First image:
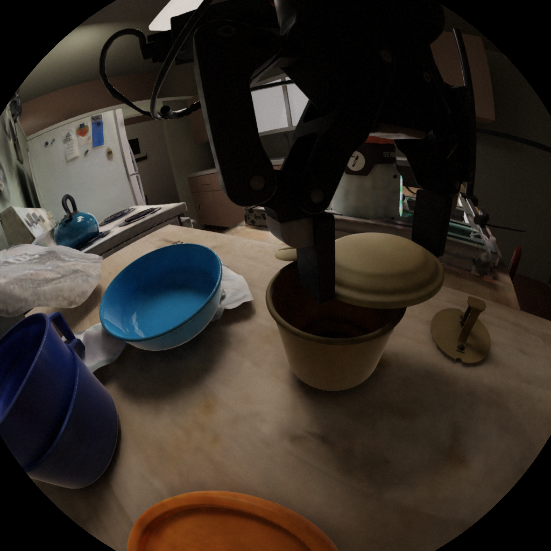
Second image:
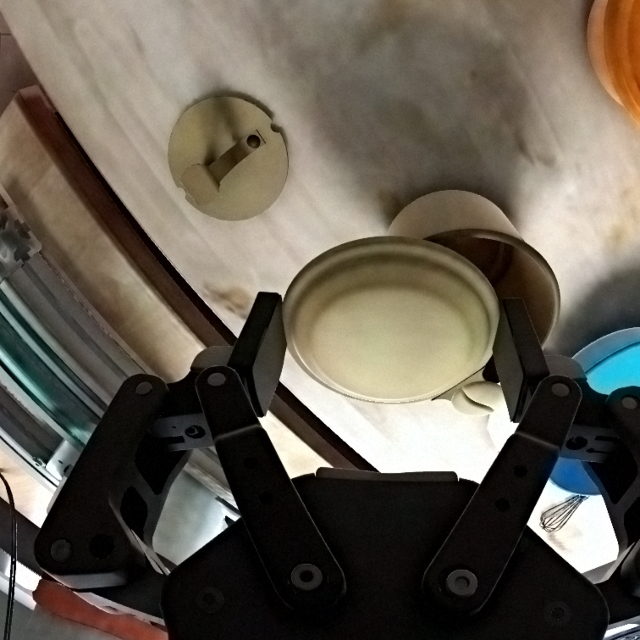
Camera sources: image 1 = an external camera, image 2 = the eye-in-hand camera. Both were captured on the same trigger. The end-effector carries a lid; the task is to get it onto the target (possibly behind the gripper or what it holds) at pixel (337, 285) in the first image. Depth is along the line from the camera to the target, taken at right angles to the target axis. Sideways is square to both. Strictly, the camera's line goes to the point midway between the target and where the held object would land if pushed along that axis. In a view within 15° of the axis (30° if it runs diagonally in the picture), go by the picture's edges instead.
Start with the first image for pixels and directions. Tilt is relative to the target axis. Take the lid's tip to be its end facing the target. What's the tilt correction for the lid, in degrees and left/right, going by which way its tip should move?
2° left
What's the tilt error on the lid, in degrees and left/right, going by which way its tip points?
2° right
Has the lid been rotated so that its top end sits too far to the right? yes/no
no
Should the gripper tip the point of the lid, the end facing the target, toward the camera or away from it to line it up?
Away from it
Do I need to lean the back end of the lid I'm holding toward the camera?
Yes.
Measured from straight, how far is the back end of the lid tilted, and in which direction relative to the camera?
3°, away from the camera
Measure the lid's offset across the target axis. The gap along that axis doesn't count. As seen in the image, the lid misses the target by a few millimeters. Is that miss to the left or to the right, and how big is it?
To the right, 19.4 mm
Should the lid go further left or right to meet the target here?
left
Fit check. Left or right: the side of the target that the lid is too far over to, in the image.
Right
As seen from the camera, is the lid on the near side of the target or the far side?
far
